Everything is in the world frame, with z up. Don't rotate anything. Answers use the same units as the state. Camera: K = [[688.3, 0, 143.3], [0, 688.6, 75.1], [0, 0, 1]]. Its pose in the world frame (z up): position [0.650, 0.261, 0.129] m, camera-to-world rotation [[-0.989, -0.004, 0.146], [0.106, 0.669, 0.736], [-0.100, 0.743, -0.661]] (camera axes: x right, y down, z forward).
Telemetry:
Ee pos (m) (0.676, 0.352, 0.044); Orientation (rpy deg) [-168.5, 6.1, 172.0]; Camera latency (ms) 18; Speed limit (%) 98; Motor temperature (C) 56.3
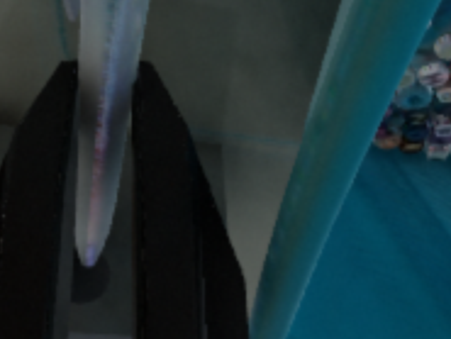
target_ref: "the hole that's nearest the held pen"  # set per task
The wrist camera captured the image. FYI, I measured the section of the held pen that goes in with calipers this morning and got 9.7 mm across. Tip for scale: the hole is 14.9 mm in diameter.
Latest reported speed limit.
98%
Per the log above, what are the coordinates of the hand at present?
(0.676, 0.352, 0.044)
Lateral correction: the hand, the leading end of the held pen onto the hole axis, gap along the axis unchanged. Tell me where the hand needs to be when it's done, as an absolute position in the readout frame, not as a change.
(0.677, 0.352, 0.047)
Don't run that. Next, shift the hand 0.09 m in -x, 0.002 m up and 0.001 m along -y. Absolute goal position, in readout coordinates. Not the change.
(0.586, 0.351, 0.046)
